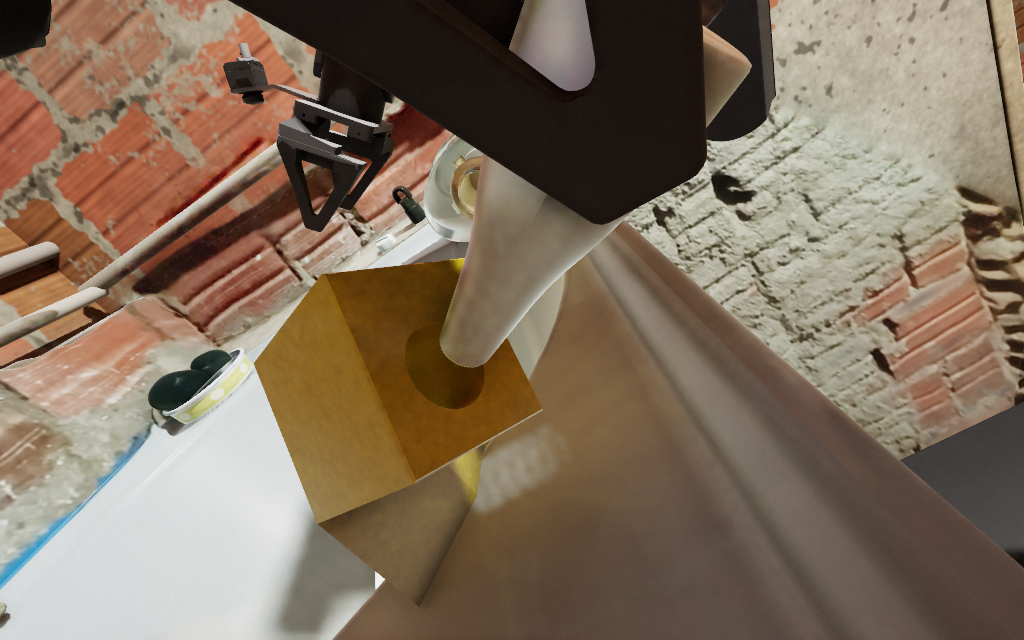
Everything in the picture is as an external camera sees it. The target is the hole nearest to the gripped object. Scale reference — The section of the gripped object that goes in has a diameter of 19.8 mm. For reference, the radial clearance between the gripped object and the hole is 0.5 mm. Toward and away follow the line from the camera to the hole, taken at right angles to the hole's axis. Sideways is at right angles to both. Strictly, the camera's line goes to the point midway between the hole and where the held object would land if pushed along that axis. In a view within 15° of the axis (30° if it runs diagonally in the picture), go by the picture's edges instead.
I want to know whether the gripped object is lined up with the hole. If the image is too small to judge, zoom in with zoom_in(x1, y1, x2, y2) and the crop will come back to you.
zoom_in(330, 150, 690, 510)
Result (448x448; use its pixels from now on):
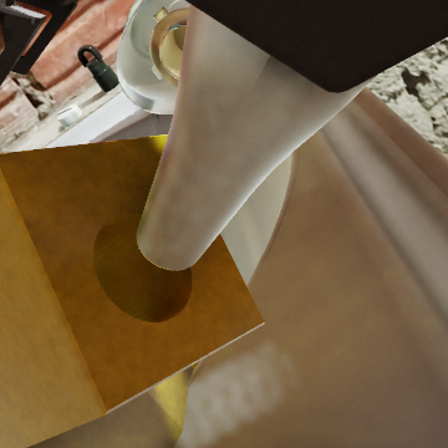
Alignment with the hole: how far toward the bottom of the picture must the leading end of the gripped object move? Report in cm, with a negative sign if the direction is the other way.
0.1
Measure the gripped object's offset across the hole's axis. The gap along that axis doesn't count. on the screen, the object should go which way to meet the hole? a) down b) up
a
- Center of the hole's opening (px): (145, 265)
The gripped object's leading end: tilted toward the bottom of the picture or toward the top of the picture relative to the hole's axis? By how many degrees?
Down, 18.4 deg
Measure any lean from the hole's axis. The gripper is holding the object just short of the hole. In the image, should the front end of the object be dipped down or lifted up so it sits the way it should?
up
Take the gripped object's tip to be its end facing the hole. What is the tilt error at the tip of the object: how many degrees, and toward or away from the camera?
2.9° away from the camera
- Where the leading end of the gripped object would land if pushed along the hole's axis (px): (153, 254)
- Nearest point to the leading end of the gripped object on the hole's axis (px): (160, 256)
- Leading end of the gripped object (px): (167, 244)
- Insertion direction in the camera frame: [-0.64, 0.43, 0.63]
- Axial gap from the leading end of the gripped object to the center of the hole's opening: 0.5 cm
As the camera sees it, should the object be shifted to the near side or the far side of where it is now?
the near side
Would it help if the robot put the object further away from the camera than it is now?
No
